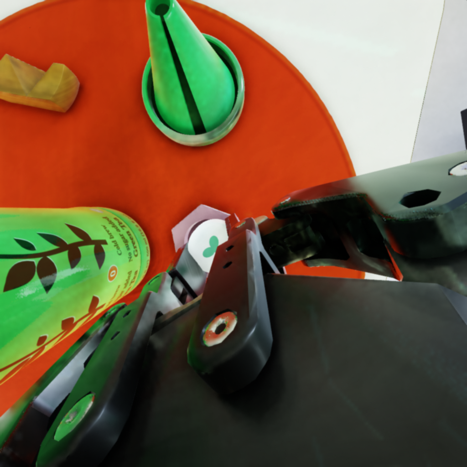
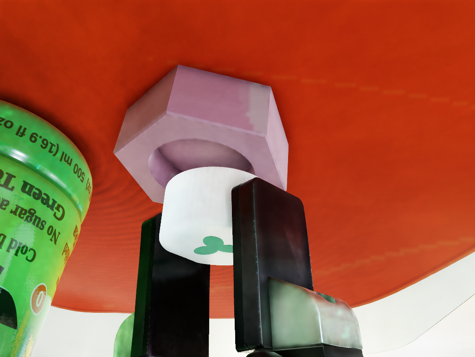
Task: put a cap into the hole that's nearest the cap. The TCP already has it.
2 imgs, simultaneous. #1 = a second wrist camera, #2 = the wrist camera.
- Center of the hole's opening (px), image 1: (207, 243)
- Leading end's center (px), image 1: (216, 242)
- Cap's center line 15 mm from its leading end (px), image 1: (214, 248)
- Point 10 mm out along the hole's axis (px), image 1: (205, 245)
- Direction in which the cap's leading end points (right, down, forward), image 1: [-0.01, -0.18, 0.98]
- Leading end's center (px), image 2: (219, 193)
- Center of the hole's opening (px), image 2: (201, 173)
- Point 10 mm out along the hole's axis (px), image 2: (196, 201)
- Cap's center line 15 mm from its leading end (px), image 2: (216, 243)
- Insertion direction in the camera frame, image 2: [0.10, -0.82, 0.57]
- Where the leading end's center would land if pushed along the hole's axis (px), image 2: (223, 170)
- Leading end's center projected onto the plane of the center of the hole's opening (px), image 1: (217, 240)
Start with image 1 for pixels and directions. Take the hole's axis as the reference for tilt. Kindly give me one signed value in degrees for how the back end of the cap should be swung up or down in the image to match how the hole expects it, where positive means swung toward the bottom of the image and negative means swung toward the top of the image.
-5°
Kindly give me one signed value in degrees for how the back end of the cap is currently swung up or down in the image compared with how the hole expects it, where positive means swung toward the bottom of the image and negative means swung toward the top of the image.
+5°
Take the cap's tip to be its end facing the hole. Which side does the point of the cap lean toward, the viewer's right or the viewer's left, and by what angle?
The viewer's left, 2°
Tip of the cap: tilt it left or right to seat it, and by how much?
Right by 2°
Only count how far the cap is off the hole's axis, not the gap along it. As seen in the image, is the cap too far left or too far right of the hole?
Too far right
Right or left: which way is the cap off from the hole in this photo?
It's off to the right.
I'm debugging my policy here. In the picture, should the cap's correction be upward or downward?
Downward
